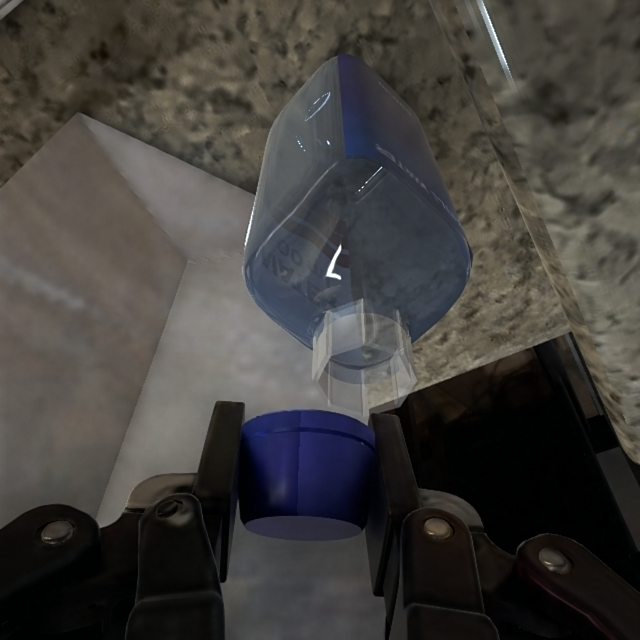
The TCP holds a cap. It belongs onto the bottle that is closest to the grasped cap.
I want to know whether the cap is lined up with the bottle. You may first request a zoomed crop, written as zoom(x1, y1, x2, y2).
zoom(170, 260, 490, 580)
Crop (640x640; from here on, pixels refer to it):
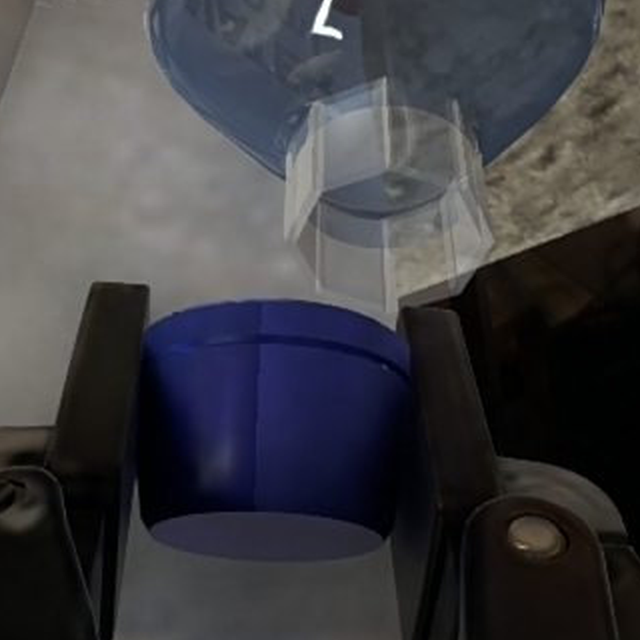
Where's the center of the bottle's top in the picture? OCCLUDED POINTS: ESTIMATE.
(389, 242)
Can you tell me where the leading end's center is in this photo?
(275, 346)
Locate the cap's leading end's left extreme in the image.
(140, 343)
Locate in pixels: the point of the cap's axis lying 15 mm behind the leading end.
(269, 477)
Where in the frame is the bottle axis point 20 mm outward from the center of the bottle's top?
(397, 368)
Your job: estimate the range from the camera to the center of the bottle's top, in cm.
14.5 cm
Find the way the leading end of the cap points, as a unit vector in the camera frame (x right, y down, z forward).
[0.03, -0.85, 0.52]
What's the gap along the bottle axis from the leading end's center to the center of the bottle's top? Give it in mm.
14.5 mm
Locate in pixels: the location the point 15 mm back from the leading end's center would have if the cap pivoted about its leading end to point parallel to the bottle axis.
(269, 455)
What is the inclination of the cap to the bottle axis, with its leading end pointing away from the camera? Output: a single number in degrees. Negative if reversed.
-20
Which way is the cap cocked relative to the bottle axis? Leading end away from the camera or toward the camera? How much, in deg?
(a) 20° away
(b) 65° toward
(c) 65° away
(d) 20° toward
d
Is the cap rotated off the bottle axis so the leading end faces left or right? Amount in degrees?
1° right
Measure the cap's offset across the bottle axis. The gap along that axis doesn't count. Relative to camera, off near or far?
Far
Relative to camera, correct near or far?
Near
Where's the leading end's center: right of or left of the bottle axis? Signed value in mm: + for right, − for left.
-13.9
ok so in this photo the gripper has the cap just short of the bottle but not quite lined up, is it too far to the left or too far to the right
too far to the left
